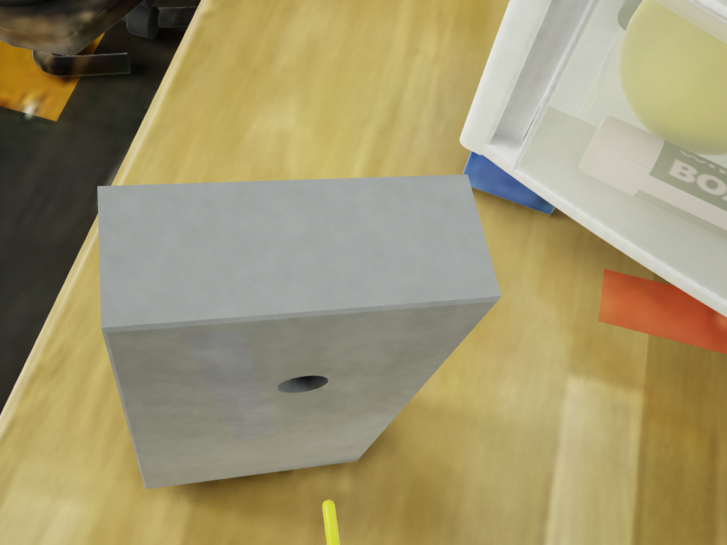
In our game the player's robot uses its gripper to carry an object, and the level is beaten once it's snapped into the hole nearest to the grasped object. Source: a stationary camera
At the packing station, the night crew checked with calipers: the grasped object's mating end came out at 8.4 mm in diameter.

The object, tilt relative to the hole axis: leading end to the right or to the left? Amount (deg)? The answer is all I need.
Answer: 1° right
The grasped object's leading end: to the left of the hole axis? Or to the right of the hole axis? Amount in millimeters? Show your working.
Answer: Leading end at (327, 499), hole at (302, 384)
Gap along the axis ≈ 22.8 mm
Pushed straight in, it lands at (311, 388)
Its miss has a component of 7.9 px to the right
Scale that way ≈ 4.83 px/mm
Offset = 7.9 / 4.83 = 1.6 mm
So: 1.6 mm right
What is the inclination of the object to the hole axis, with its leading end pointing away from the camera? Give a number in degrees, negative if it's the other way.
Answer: -7
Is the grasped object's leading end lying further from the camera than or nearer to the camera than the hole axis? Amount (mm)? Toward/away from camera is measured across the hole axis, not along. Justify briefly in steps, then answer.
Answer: Leading end at (327, 499), hole at (302, 384)
Gap along the axis ≈ 22.8 mm
Pushed straight in, it lands at (311, 388)
Its miss has a component of 5.8 px further from the camera
Scale that way ≈ 1.4 px/mm
Offset = 5.8 / 1.4 = 4.1 mm
So: 4.1 mm further
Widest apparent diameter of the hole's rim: 52 px
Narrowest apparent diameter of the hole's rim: 15 px
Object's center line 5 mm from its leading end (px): (331, 526)
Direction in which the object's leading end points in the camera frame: [-0.15, -0.94, 0.31]
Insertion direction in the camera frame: [-0.17, -0.89, 0.42]
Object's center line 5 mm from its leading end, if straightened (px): (331, 525)
